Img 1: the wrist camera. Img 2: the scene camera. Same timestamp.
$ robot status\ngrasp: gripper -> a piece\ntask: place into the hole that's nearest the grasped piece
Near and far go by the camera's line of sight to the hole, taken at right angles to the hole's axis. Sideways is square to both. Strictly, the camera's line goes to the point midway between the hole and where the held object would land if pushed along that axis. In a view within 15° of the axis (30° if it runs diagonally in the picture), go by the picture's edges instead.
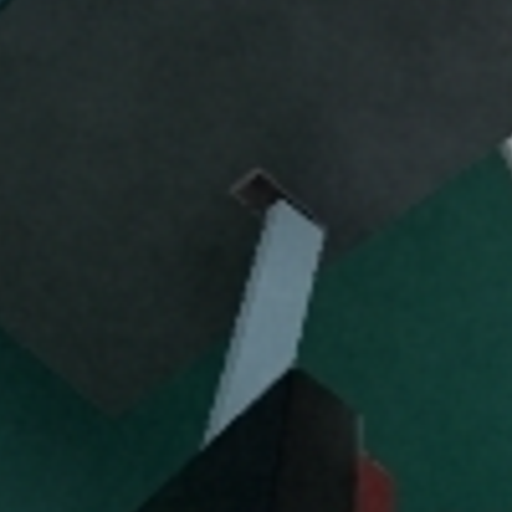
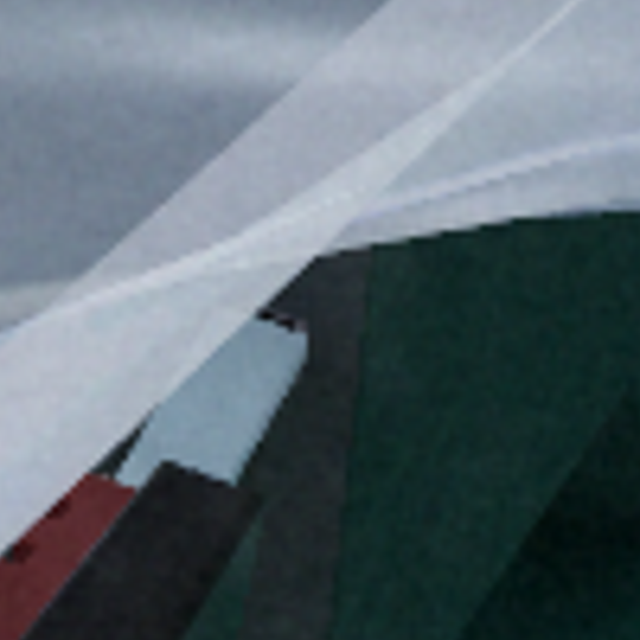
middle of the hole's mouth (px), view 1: [277, 208]
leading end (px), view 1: [297, 220]
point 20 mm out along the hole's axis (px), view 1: [186, 432]
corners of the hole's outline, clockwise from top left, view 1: [235, 192], [260, 172], [320, 224], [294, 243]
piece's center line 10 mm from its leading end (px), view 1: [268, 330]
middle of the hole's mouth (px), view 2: [230, 325]
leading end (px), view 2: [261, 331]
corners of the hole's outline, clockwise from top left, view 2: [170, 275], [295, 324], [290, 375], [166, 326]
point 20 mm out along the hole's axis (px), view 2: [23, 614]
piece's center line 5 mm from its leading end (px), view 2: [219, 403]
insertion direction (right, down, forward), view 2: [0.45, -0.63, 0.63]
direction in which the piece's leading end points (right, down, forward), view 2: [0.37, -0.64, 0.67]
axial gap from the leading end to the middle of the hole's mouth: 0 mm
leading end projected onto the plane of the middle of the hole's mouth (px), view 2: [263, 328]
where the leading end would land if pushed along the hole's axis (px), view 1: [297, 217]

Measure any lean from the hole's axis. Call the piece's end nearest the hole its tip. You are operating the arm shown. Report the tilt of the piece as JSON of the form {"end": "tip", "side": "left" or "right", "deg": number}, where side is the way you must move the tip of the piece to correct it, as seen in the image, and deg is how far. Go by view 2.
{"end": "tip", "side": "right", "deg": 4.1}

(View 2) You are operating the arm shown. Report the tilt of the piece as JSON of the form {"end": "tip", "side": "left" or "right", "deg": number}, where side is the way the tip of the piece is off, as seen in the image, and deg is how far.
{"end": "tip", "side": "left", "deg": 4.1}

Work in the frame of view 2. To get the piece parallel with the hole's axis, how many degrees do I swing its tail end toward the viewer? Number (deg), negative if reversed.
-3.2

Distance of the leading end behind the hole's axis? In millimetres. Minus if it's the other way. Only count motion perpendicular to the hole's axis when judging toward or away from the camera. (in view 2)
-1

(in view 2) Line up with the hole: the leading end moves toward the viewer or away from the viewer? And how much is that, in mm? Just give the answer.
away, 1 mm

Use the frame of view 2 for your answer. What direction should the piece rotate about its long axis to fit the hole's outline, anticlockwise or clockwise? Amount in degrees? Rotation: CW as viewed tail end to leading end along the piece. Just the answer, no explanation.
anticlockwise, 1.7 degrees

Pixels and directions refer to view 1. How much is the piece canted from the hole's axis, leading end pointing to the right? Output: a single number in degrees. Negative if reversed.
-5.2

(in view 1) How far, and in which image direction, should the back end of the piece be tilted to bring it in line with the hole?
5.2° to the left
